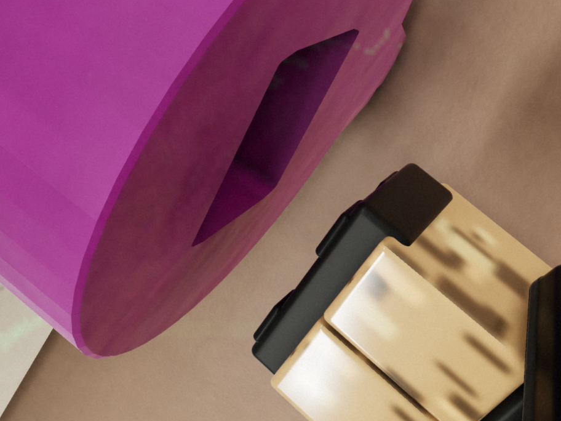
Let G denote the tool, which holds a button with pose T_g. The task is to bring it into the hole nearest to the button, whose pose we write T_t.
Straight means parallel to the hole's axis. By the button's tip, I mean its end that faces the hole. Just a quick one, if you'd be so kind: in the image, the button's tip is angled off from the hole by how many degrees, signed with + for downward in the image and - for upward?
-4°
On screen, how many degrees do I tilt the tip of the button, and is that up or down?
4°, down
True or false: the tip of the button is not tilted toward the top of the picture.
False
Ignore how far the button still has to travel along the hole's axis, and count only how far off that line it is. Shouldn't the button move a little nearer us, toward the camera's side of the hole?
Yes
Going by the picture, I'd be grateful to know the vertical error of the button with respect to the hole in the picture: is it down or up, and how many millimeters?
Down, 11.0 mm
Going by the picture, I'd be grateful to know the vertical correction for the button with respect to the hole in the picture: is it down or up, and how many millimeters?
Up, 11.0 mm
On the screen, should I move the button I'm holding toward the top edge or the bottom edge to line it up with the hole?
top
